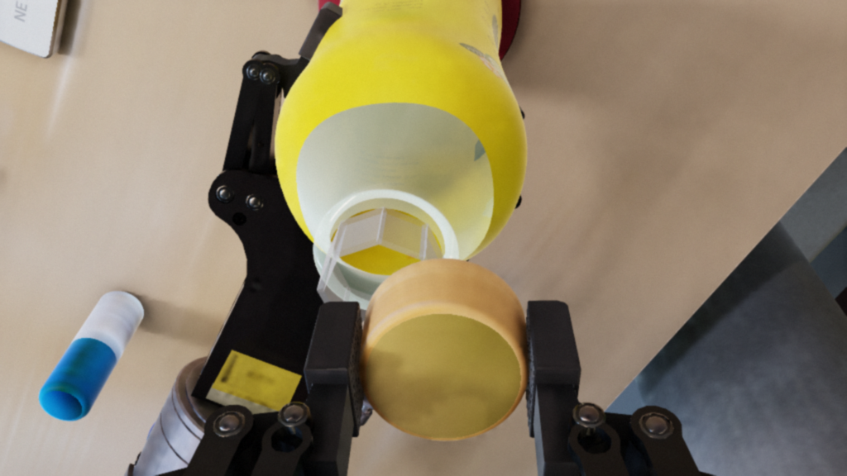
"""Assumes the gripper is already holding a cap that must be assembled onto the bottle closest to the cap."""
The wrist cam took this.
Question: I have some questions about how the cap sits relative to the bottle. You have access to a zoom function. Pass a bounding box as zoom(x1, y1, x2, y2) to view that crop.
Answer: zoom(250, 76, 650, 476)
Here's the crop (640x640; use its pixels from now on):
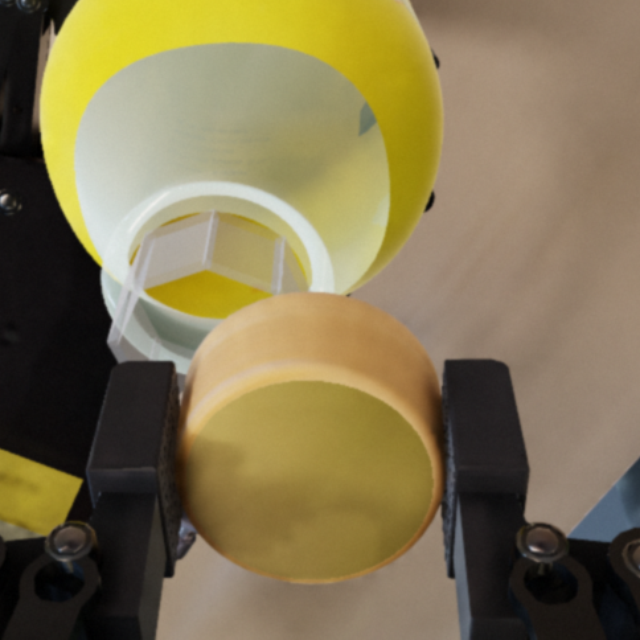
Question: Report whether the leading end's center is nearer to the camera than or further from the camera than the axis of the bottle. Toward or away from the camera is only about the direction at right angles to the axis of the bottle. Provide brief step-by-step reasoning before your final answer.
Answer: Leading end at [311, 401], bottle at [209, 345]
Gap along the axis ≈ 8.3 mm
Pushed straight on, it lands at [312, 361]
Its miss has a component of 6.3 px further from the camera
Scale that way ≈ 6.27 px/mm
Offset = 6.3 / 6.27 = 1.0 mm
Final answer: further
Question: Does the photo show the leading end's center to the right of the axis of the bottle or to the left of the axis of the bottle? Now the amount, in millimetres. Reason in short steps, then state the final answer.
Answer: Leading end at [311, 401], bottle at [209, 345]
Gap along the axis ≈ 8.3 mm
Pushed straight on, it lands at [312, 361]
Its miss has a component of 104.7 px to the right
Scale that way ≈ 7.8 px/mm
Offset = 104.7 / 7.8 = 13.4 mm
Final answer: 13.4 mm right
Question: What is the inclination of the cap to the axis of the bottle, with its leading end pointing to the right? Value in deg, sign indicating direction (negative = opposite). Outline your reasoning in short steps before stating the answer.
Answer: Leading end at [311, 401]
10 mm back along its center line: [310, 450]
If it were straight, that would be at [310, 456]
The difference has a component of 0.9 px to the left
At about 8.64 px/mm, that's 0.9 / 8.64 = 0.1 mm
Its rear end leans asin(0.1 / 10) = 1° that way, so its leading end points to the right
Final answer: 1
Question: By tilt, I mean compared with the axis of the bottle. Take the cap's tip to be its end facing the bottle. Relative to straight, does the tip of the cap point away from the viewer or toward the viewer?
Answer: away
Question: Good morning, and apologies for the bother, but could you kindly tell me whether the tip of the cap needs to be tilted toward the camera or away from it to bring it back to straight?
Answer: Toward
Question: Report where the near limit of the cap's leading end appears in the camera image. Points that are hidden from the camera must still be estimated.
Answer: [324, 290]
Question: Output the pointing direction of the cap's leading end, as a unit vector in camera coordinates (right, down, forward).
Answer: [0.04, -0.46, 0.89]
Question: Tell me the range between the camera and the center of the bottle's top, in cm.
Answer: 15.8 cm
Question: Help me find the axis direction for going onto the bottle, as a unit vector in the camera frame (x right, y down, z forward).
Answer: [0.04, -0.53, 0.85]
